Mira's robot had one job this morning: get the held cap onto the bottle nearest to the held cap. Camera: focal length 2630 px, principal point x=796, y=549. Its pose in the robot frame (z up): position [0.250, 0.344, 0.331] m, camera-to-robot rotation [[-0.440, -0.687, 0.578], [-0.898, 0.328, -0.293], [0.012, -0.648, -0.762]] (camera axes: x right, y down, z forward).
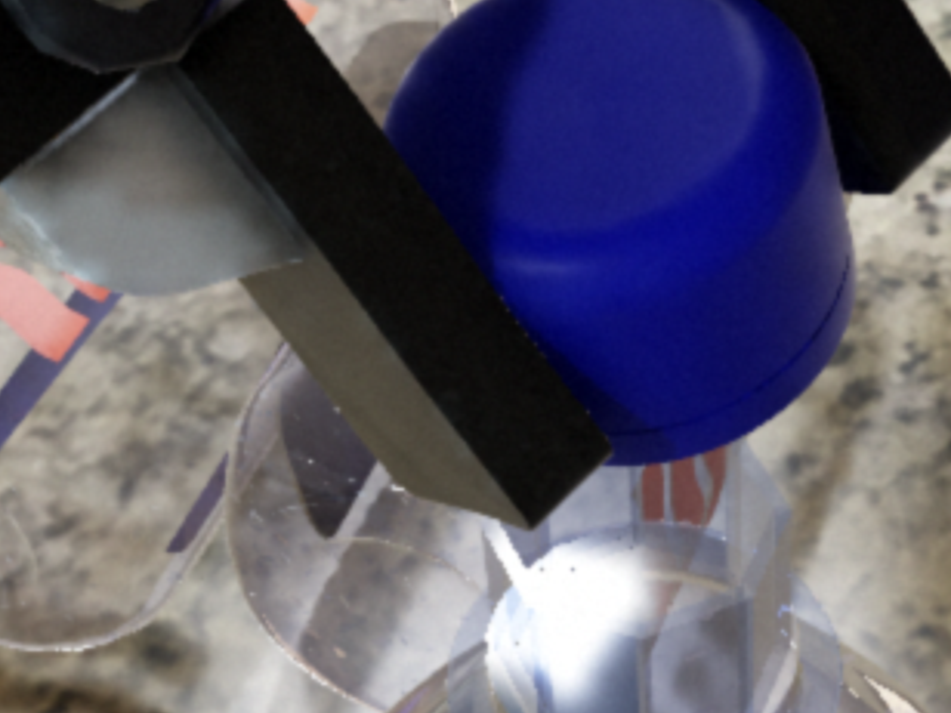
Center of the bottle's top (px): x=636, y=517
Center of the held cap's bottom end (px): x=651, y=295
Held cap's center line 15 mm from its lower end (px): x=605, y=155
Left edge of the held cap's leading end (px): x=447, y=326
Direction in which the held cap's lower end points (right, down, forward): [0.15, 0.53, 0.84]
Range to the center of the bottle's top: 20.3 cm
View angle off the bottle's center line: 41°
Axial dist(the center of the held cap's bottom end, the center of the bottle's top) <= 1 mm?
No
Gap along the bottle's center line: 24 mm
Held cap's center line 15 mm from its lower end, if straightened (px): x=644, y=130
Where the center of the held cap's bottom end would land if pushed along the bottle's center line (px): x=660, y=524
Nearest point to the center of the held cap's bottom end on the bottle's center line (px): x=624, y=288
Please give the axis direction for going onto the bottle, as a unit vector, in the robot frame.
[0.00, 0.00, -1.00]
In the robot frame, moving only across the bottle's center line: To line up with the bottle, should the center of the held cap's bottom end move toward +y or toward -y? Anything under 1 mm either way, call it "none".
+y
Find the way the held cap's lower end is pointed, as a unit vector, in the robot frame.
[0.05, -0.21, -0.98]
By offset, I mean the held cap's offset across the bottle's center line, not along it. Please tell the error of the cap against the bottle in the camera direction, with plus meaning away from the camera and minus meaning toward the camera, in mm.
-1 mm
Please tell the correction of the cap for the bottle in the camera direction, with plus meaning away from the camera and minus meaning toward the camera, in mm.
+1 mm
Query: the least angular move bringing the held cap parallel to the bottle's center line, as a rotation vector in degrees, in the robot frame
[12, 3, 0]
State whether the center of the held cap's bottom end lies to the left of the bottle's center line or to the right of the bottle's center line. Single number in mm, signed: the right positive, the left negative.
2
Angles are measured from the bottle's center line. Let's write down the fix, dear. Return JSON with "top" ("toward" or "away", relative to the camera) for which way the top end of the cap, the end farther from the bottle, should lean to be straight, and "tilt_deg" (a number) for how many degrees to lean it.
{"top": "away", "tilt_deg": 8}
